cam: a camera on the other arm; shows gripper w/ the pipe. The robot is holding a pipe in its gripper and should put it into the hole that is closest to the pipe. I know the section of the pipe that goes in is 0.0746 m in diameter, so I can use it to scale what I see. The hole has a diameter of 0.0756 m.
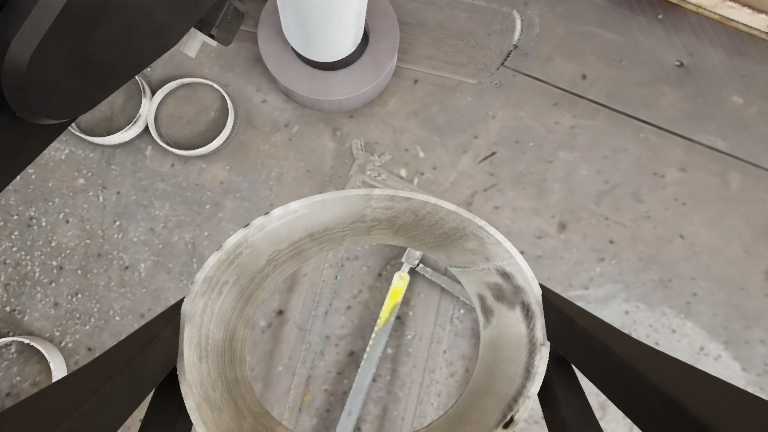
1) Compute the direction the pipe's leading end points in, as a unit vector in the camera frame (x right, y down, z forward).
[-0.12, 0.13, 0.98]
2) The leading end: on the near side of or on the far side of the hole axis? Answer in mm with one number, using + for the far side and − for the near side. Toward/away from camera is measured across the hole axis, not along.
5
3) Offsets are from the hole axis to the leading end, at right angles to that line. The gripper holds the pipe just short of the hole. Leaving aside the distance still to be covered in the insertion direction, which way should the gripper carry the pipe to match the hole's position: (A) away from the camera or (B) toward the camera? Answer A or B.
B
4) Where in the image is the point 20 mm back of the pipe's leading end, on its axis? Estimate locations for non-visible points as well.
[322, 10]
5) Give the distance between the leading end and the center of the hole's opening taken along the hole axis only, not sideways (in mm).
8 mm
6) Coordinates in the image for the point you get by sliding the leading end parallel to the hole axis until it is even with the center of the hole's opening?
[323, 28]
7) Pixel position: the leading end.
[323, 22]
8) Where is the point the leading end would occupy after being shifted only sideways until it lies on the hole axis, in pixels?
[328, 27]
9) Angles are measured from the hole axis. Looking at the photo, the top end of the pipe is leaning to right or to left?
right
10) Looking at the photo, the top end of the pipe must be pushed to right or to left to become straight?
left
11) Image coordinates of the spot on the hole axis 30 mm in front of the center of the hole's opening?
[326, 12]
